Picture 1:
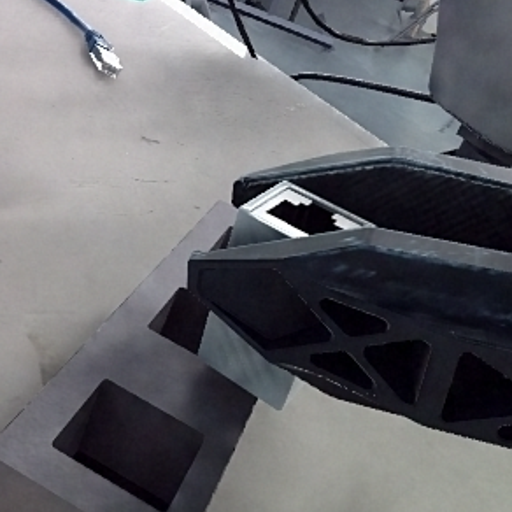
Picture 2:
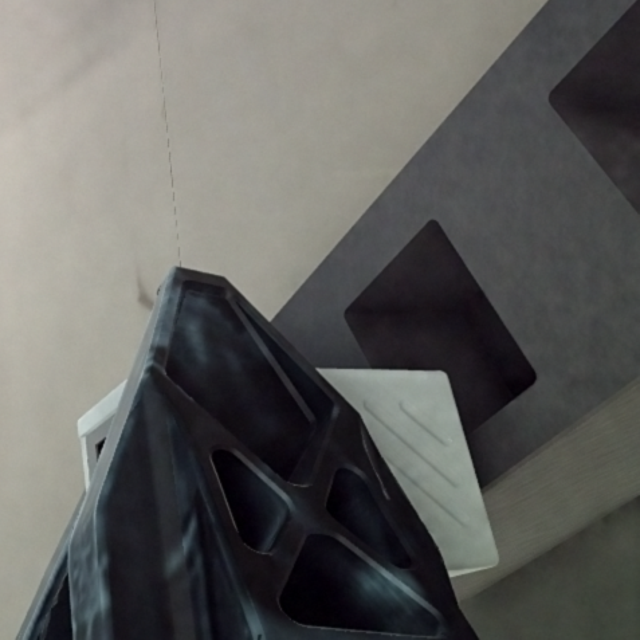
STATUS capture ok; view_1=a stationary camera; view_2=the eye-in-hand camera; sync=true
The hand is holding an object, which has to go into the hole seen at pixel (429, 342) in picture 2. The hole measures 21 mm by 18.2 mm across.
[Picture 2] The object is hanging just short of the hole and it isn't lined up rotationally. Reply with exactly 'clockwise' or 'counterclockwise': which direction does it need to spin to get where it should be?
counterclockwise
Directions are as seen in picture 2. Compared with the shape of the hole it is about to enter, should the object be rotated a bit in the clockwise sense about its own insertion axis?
No
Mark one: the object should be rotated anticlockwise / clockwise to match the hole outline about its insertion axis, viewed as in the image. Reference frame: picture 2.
anticlockwise
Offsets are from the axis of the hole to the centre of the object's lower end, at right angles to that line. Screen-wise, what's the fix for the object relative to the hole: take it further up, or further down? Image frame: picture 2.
Take it further up on the screen.
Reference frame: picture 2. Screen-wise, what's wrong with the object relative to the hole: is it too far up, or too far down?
It's too far down on the screen.
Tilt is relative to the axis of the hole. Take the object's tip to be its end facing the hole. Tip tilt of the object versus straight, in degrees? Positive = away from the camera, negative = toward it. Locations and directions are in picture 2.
-5.8°
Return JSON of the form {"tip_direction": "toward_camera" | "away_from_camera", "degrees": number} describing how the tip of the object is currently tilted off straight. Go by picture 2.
{"tip_direction": "toward_camera", "degrees": 5.8}
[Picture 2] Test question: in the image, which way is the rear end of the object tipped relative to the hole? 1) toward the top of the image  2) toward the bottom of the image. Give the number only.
1
